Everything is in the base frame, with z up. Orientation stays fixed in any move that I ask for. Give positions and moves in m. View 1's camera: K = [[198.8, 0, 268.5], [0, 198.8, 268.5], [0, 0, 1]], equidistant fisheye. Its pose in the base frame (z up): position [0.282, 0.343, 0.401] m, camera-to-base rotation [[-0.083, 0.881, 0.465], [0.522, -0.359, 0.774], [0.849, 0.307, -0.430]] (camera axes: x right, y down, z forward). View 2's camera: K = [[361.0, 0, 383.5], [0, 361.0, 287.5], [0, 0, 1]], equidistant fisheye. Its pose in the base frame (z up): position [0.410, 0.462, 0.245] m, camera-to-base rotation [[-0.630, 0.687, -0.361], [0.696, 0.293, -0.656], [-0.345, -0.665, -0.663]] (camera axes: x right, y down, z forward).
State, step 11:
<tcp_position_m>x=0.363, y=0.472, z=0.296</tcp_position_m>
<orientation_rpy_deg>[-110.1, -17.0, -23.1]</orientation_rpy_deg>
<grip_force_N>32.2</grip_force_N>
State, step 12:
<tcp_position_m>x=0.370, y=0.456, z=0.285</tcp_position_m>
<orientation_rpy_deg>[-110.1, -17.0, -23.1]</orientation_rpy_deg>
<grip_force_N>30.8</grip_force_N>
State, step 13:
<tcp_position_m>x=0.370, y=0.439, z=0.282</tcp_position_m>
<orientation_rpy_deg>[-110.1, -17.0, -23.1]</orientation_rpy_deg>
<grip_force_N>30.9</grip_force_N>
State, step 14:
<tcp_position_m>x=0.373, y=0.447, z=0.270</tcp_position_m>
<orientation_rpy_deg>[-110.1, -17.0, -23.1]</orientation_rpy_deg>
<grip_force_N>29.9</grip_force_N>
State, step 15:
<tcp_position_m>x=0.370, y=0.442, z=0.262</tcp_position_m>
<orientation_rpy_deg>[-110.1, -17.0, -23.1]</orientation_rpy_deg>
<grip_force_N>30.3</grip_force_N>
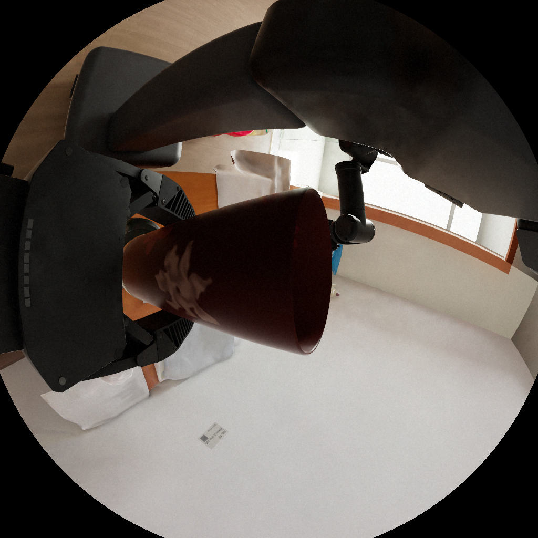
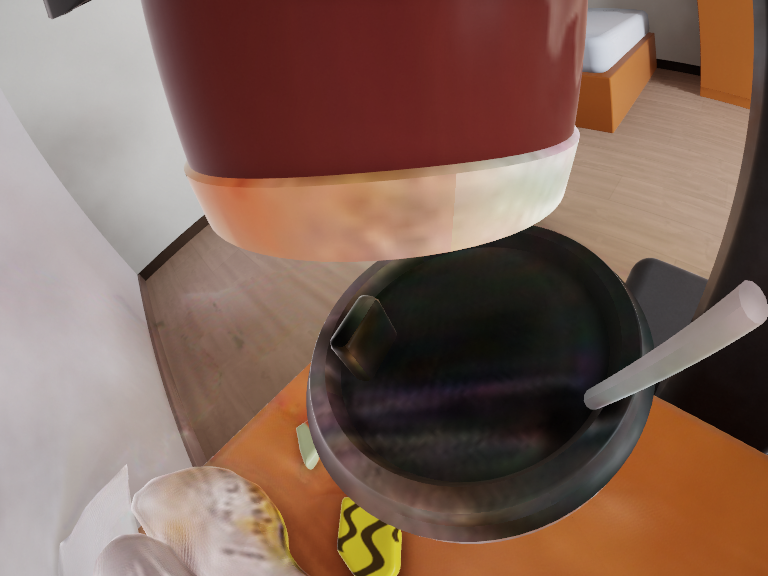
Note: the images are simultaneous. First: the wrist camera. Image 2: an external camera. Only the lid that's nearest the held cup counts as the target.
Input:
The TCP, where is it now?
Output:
x=0.370, y=0.442, z=0.262

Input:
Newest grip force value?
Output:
30.3 N

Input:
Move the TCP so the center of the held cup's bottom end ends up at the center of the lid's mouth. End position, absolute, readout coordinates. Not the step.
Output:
x=0.373, y=0.453, z=0.223

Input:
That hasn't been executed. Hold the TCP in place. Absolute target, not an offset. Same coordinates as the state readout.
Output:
x=0.370, y=0.442, z=0.262
